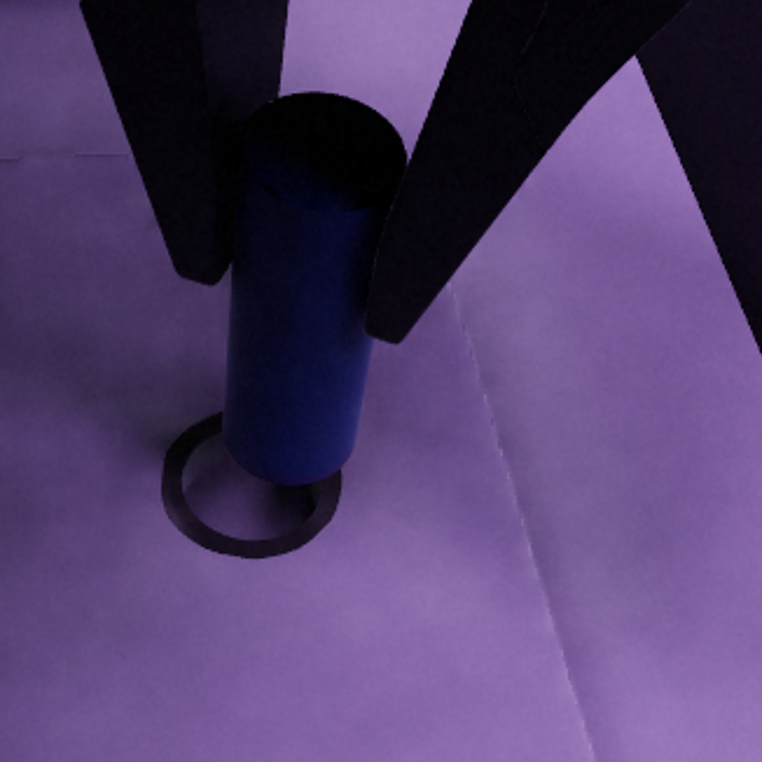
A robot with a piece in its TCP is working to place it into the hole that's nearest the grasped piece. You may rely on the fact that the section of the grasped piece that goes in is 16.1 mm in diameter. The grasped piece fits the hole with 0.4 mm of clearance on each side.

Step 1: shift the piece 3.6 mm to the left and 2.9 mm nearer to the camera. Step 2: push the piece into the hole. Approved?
Yes. It's already straight, so go ahead.
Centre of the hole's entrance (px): (252, 480)
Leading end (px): (290, 431)
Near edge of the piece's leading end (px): (282, 487)
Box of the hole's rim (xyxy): [181, 422, 322, 540]
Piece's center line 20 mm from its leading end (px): (301, 331)
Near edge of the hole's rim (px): (244, 540)
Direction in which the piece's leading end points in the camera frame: [-0.22, 0.58, 0.79]
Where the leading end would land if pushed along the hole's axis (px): (285, 464)
